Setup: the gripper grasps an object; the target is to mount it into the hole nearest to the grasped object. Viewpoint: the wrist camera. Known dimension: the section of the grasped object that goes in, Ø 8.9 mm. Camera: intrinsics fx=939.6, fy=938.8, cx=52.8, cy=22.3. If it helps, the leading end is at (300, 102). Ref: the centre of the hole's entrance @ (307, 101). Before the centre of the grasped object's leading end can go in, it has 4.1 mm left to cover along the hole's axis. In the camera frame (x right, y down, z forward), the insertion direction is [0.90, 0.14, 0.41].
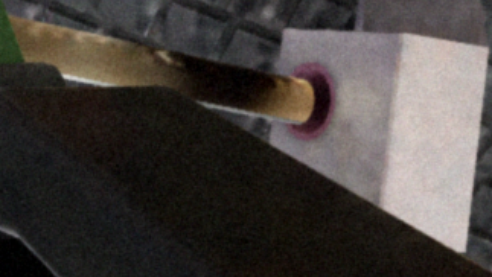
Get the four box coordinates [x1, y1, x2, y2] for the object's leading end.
[286, 80, 315, 124]
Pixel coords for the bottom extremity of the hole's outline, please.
(303, 134)
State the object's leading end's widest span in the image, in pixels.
45
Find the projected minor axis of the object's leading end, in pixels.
27
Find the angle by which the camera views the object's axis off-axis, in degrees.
53.8
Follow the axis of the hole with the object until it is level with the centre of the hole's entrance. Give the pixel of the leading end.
(317, 104)
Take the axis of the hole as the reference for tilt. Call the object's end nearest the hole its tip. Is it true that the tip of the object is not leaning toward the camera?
No
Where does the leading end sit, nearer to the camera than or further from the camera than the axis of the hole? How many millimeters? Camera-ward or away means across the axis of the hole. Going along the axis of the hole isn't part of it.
3 mm nearer
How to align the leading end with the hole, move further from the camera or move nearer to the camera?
Further
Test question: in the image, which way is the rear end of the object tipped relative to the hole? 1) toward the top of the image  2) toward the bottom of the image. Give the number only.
1
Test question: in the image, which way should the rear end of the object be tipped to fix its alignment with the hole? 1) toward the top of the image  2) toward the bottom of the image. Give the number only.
2
